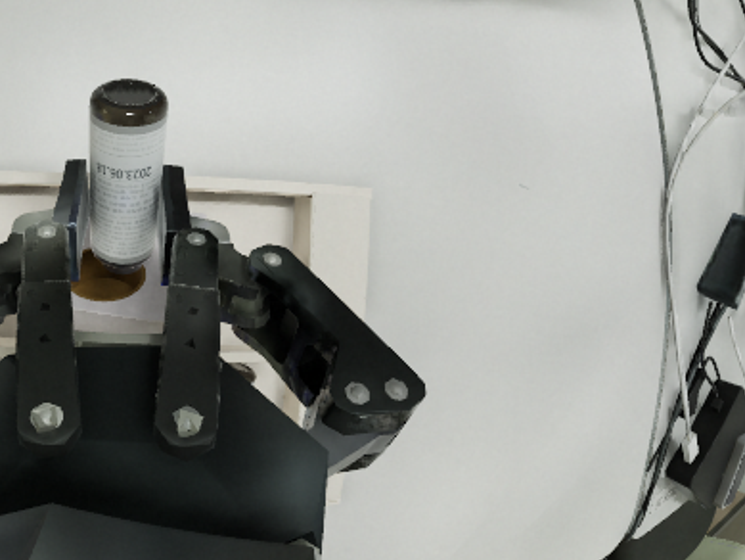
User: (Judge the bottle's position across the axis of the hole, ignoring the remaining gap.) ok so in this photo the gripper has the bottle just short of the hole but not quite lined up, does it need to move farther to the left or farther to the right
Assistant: farther to the left
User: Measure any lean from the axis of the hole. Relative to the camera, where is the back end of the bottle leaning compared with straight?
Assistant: Toward the camera
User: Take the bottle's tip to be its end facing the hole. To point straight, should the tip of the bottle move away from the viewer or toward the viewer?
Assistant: toward
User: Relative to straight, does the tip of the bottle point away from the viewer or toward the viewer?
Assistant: away
